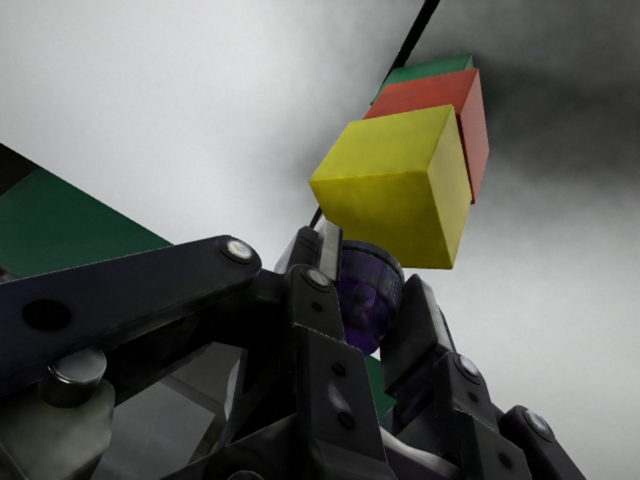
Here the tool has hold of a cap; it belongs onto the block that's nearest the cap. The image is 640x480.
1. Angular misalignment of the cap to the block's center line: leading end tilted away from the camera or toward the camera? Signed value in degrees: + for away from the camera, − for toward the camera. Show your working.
Leading end at (358, 273)
20 mm back along its center line: (345, 318)
If it were straight, that would be at (337, 319)
The difference has a component of 3.7 px toward the camera
At about 1.58 px/mm, that's 3.7 / 1.58 = 2.3 mm
Its rear end leans asin(2.3 / 20) = 7° that way, so its leading end points away from the camera
=> 7

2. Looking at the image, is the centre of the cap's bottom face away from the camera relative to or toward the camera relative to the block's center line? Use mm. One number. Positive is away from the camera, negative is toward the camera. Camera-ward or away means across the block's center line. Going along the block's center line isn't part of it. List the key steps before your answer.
Leading end at (358, 273), block at (380, 226)
Gap along the axis ≈ 30.7 mm
Pushed straight on, it lands at (384, 216)
Its miss has a component of 10.8 px toward the camera
Scale that way ≈ 1.75 px/mm
Offset = 10.8 / 1.75 = 6.2 mm
=> -6.2
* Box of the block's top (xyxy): [306, 169, 453, 271]
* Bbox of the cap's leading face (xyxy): [314, 238, 404, 303]
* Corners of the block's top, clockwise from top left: (306, 181), (426, 169), (453, 271), (347, 267)
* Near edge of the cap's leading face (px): (372, 242)
